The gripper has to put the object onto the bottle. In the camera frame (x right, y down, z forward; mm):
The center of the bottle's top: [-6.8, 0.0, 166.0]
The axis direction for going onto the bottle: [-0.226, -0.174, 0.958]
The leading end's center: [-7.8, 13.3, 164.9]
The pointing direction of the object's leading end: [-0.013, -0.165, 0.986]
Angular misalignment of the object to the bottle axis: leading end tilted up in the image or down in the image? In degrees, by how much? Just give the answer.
1° down
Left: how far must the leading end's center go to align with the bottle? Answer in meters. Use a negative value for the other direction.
-0.0018
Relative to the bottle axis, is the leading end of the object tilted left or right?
Right
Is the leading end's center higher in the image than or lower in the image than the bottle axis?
Lower
